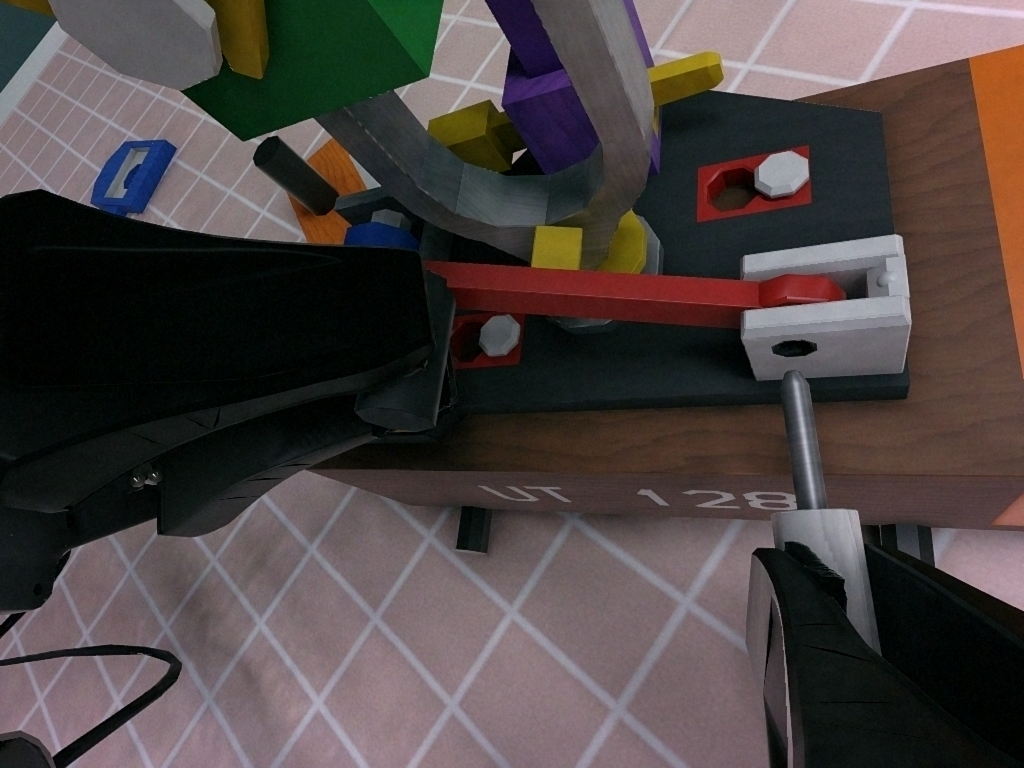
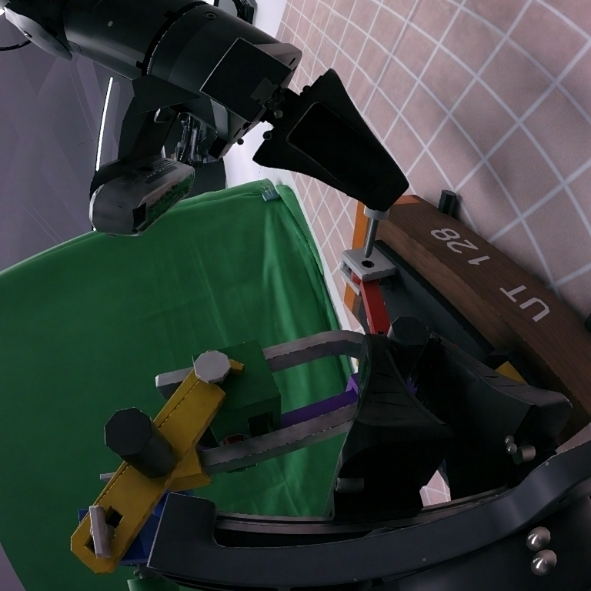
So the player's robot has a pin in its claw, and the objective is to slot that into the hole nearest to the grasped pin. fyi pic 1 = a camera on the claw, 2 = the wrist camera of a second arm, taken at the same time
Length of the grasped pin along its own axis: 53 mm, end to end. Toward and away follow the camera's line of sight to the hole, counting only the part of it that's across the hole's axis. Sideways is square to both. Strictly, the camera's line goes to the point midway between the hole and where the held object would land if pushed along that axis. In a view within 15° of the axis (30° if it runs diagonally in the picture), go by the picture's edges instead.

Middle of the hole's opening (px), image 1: (794, 348)
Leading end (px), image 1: (792, 371)
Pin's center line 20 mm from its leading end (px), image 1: (807, 477)
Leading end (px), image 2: (366, 257)
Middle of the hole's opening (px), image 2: (367, 264)
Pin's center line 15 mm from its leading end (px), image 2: (371, 234)
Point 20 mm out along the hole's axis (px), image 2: (373, 235)
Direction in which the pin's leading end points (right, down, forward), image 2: [-0.10, 0.84, 0.54]
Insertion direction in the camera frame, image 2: [-0.02, 0.76, 0.65]
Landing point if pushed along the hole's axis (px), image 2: (365, 265)
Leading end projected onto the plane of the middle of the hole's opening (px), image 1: (791, 343)
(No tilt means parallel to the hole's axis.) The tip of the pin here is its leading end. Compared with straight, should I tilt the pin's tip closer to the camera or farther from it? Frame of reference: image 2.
Farther from the camera.
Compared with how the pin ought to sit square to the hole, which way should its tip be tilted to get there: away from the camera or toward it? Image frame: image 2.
Away from the camera
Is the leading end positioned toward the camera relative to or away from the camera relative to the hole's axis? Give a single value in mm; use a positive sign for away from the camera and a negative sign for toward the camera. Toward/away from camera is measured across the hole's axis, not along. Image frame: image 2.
-1.7
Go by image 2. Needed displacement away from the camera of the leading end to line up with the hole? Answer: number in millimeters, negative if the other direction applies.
1.7
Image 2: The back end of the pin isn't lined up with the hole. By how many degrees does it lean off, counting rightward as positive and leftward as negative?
+2°
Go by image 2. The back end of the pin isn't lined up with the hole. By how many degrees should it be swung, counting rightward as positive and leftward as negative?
-2°
